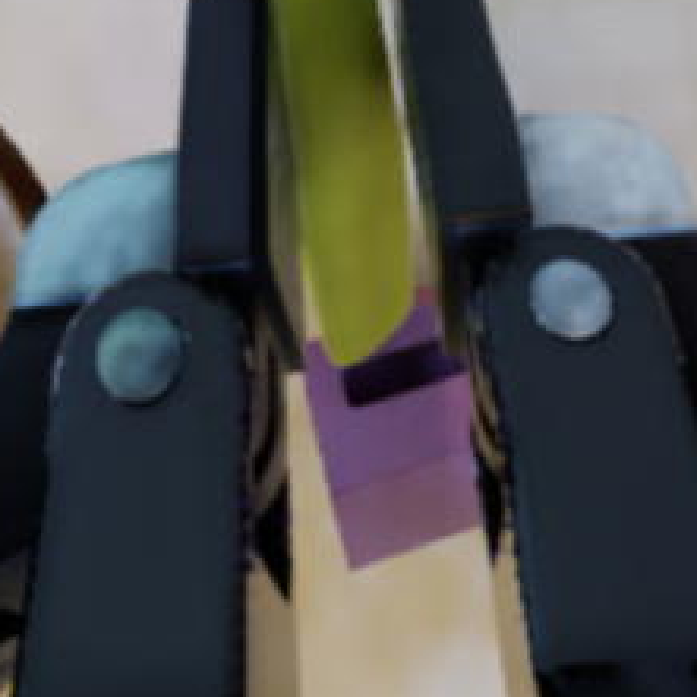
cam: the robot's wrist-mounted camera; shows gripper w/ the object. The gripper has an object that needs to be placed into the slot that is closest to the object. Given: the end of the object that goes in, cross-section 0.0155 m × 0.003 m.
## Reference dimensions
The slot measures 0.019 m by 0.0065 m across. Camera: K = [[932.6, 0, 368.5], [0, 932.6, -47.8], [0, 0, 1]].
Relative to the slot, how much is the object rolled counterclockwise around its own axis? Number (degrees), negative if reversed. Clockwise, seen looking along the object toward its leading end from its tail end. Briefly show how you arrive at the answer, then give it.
Across its leading end, its midline runs from x=341, y=369 to x=404, y=312
Matched to the slot, that would run from x=331, y=352 to x=414, y=327
So it's rolled about 28° counterclockwise
Answer: 28

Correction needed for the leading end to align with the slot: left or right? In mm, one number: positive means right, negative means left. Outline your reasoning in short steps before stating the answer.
Leading end at x=373, y=340, slot at x=405, y=369
Gap along the axis ≈ 16.8 mm
Pushed straight in, it lands at x=383, y=402
Its miss has a component of 26.6 px left
Scale that way ≈ 6.96 px/mm
Offset = 26.6 / 6.96 = 3.8 mm
Answer: 3.8

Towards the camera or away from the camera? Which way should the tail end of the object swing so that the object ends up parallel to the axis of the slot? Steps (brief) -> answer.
If it were straight, the object would be seen about 30° from end-on
It's seen about 33° from end-on
Its tail end leans 33 - 30 = 3° away from the camera, so its leading end points towards the camera
Answer: Towards

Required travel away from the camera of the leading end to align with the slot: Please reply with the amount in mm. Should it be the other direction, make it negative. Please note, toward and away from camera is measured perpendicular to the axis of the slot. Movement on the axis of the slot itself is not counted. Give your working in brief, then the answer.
Leading end at x=373, y=340, slot at x=405, y=369
Gap along the axis ≈ 16.8 mm
Pushed straight in, it lands at x=383, y=402
Its miss has a component of 29.0 px towards the camera
Scale that way ≈ 6.81 px/mm
Offset = 29.0 / 6.81 = 4.3 mm
Answer: 4.3
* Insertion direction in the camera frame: [0.09, 0.78, 0.61]
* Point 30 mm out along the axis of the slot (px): x=390, y=248
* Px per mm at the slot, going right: 6.9
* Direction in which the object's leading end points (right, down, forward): [0.09, 0.82, 0.56]
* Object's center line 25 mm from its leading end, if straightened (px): x=354, y=224
